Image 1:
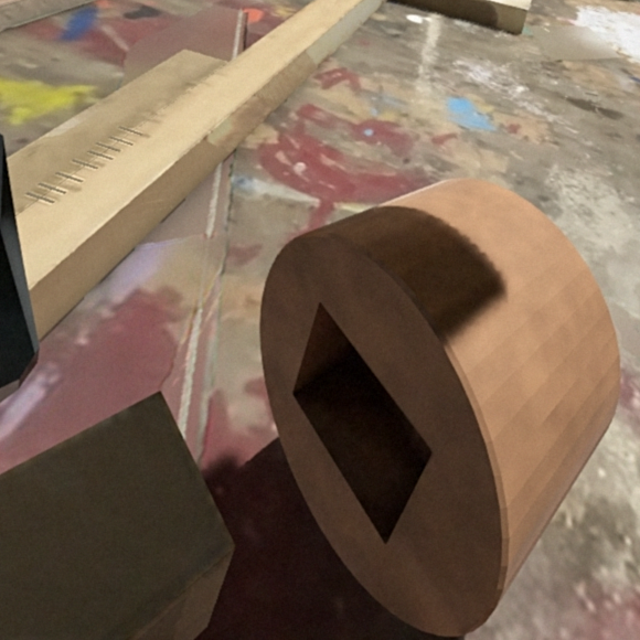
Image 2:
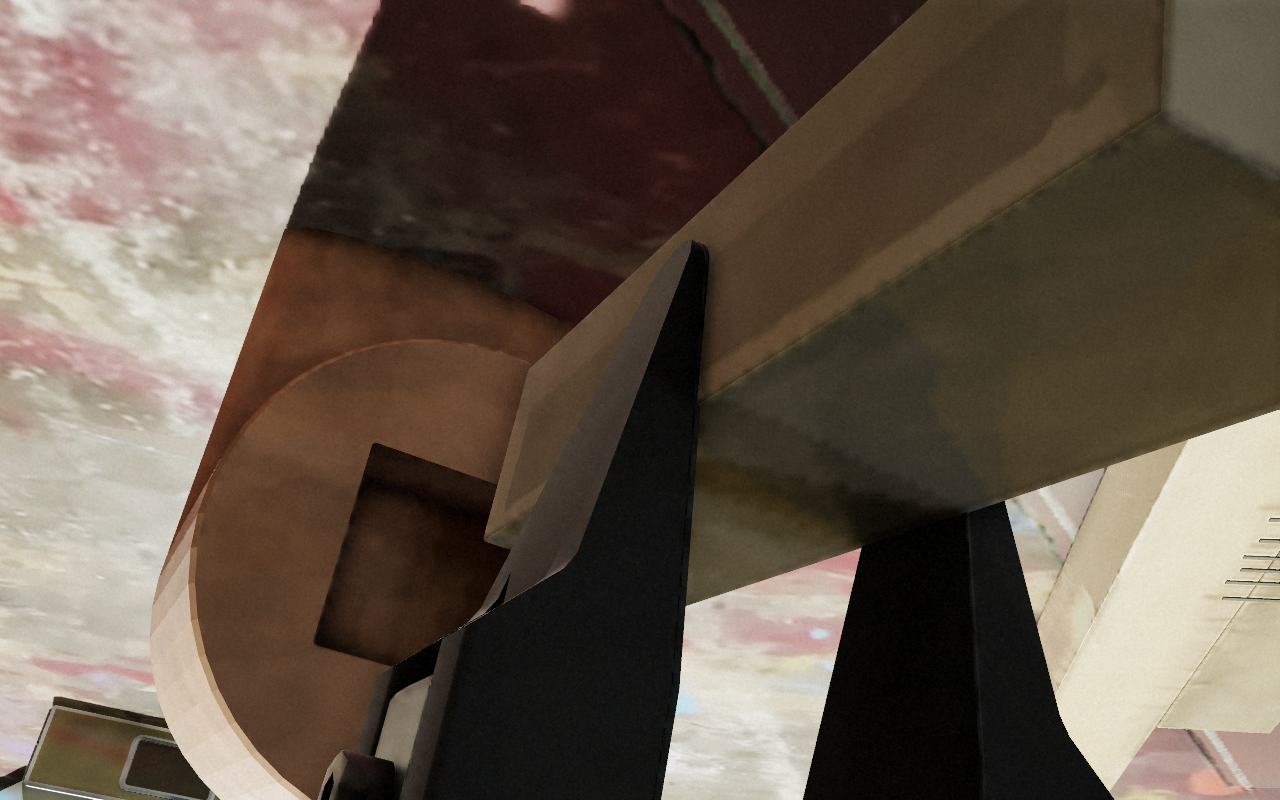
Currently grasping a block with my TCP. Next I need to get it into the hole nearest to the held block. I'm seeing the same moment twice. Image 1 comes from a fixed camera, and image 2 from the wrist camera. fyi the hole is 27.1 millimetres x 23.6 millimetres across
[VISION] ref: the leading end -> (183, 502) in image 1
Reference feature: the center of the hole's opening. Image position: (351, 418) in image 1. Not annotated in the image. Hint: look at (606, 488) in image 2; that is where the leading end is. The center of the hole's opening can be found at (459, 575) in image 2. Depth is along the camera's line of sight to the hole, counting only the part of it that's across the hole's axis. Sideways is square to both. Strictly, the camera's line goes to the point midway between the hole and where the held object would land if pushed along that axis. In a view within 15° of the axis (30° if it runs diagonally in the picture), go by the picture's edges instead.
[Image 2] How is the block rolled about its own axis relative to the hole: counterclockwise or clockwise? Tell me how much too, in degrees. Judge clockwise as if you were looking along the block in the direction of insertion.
clockwise, 1°
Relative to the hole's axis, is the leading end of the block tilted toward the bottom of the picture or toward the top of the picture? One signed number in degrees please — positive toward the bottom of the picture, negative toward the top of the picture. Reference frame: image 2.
-2
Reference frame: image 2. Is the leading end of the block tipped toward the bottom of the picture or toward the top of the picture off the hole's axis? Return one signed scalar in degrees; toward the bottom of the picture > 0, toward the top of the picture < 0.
-2
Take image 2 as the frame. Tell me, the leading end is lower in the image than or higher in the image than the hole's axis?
higher
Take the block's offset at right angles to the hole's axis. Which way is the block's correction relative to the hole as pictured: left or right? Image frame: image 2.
Left
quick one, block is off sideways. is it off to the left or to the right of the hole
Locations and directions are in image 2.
to the right
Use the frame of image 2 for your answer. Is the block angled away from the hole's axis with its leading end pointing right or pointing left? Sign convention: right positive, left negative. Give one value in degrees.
2
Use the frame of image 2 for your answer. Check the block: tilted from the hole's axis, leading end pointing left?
no
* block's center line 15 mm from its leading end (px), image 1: (40, 605)
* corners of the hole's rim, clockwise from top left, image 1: (319, 300), (433, 452), (385, 545), (292, 393)
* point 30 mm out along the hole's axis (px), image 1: (125, 594)
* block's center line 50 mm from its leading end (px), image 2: (896, 317)
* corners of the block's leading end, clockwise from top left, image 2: (528, 368), (717, 440), (684, 608), (481, 541)
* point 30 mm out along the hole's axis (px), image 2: (565, 508)
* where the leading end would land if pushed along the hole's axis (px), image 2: (530, 535)
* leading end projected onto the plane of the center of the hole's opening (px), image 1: (316, 408)
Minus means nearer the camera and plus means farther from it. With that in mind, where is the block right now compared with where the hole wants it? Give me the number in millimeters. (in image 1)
+9.2 mm
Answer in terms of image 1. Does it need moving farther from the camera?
No.
